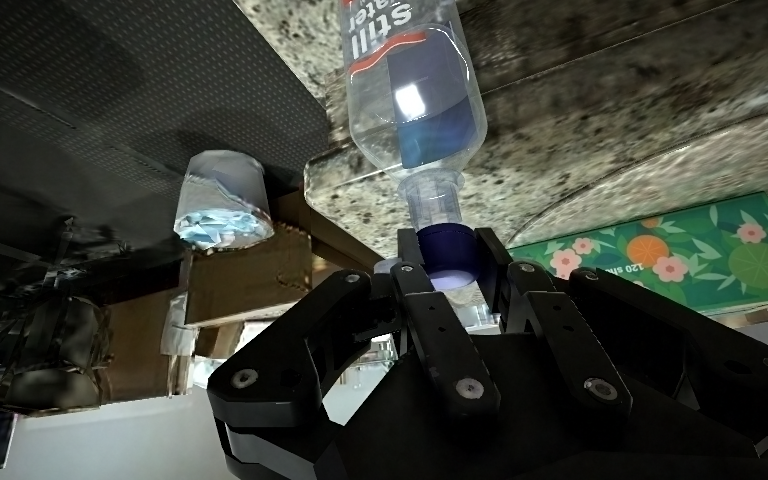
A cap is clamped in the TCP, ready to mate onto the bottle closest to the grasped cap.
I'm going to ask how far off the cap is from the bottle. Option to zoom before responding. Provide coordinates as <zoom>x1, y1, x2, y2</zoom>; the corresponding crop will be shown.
<zoom>360, 180, 480, 300</zoom>
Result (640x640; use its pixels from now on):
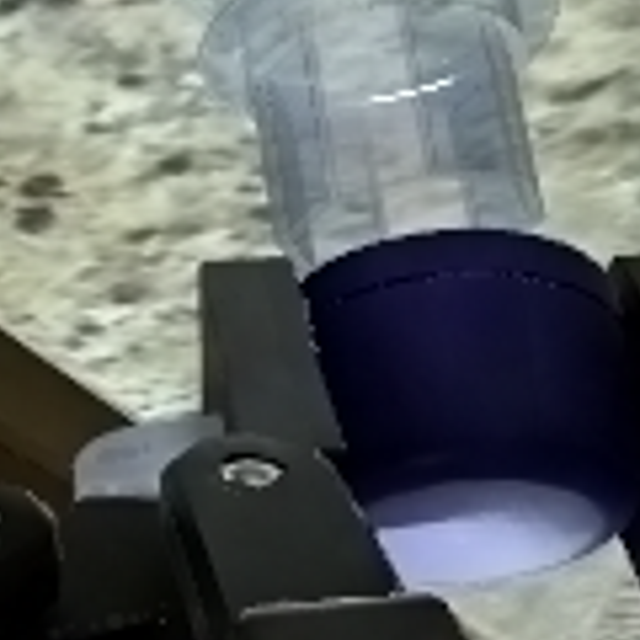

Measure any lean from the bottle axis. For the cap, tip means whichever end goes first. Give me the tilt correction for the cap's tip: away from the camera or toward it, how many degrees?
Toward the camera, 7°

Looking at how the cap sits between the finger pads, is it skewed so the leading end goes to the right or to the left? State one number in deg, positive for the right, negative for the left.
1

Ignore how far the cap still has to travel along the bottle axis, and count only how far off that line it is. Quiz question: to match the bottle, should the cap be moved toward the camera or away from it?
Toward it

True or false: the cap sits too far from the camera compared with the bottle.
True

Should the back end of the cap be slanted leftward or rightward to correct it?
It should be slanted rightward.

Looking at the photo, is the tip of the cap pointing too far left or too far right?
It's pointing too far right.

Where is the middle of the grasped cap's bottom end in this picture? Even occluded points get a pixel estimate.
(445, 313)

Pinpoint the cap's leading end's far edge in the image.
(456, 387)

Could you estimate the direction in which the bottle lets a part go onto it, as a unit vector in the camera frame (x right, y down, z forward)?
[-0.11, -0.92, 0.38]

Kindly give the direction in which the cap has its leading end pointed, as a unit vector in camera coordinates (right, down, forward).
[-0.01, -0.88, 0.48]

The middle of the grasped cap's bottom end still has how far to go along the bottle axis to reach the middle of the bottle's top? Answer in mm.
7 mm

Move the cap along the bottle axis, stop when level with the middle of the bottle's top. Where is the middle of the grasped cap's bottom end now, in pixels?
(431, 239)

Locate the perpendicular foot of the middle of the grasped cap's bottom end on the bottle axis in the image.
(424, 306)
